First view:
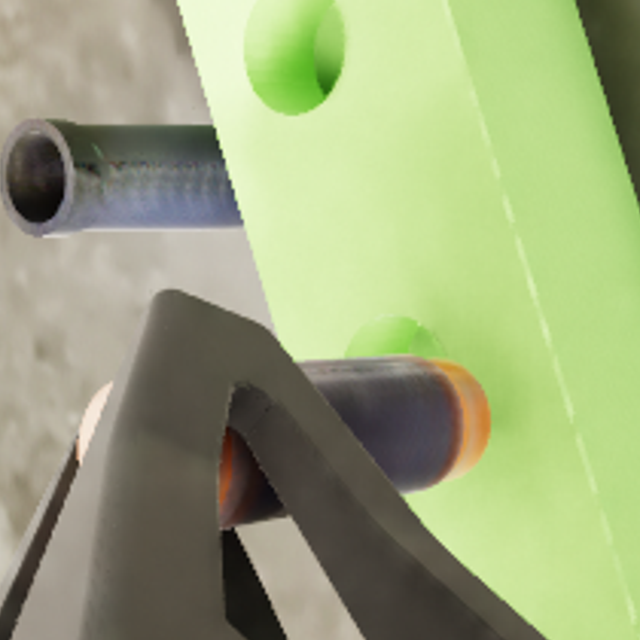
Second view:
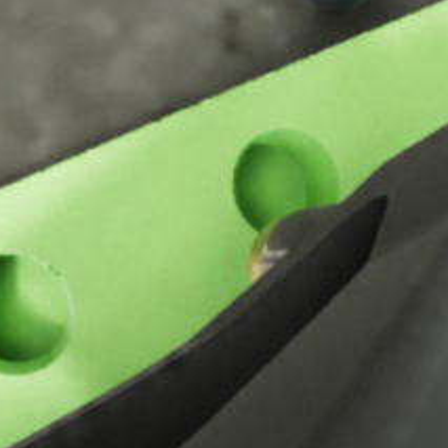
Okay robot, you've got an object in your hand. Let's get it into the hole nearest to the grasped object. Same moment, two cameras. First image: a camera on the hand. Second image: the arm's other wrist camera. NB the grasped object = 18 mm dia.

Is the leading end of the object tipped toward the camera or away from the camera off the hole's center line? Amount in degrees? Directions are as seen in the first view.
Away, 2 degrees
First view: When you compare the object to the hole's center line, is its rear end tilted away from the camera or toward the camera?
Toward
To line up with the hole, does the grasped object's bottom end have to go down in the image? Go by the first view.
No
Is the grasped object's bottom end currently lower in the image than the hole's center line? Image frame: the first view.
Yes
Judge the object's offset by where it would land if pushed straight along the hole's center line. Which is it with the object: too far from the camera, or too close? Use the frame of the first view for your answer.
Too close to the camera, 12.8 mm.
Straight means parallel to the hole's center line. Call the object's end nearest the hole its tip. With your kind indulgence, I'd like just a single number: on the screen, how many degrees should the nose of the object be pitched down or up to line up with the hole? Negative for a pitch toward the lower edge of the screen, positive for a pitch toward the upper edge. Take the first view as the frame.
+3°
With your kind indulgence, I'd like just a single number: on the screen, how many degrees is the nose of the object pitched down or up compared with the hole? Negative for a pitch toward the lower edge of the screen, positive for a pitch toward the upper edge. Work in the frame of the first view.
-3°
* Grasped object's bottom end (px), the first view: (440, 419)
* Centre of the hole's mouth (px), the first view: (394, 382)
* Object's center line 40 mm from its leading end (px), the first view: (242, 444)
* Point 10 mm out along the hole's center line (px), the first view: (351, 390)
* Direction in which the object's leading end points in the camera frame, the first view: [0.61, -0.09, 0.79]
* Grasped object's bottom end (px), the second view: (294, 265)
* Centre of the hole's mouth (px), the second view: (287, 184)
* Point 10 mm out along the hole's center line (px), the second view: (307, 178)
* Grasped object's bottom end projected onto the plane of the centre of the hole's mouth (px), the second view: (278, 265)
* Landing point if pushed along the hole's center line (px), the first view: (475, 411)
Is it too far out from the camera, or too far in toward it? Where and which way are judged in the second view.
Too far in toward the camera, 4.0 mm.
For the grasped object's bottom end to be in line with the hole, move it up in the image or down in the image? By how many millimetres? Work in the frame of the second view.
Up, 13.7 mm
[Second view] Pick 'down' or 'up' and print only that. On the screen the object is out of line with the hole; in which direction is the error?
down
